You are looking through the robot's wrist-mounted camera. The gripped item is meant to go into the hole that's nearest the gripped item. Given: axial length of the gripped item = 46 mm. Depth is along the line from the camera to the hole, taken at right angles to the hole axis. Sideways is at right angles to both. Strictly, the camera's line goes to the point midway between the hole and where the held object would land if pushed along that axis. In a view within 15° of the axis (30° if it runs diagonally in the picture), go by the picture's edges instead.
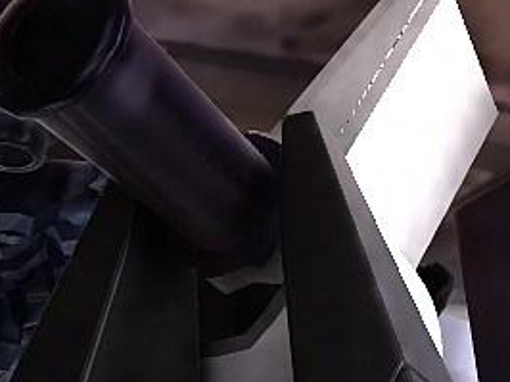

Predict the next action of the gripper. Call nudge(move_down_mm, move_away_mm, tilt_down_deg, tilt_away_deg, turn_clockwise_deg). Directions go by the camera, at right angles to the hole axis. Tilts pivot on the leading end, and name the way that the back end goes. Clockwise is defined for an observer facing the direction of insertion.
nudge(7.9, 5.8, -1, 0, 0)

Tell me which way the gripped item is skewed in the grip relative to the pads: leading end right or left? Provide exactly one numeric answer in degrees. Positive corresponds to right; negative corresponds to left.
0
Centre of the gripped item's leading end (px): (254, 222)
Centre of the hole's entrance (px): (217, 268)
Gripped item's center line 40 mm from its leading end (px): (83, 66)
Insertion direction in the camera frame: [0.39, 0.56, 0.73]
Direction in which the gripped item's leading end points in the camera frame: [0.40, 0.55, 0.73]
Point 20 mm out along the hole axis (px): (148, 213)
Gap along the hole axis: 9 mm
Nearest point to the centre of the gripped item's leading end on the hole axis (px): (188, 245)
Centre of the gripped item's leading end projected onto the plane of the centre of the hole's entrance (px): (280, 246)
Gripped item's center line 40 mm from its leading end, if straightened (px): (89, 63)
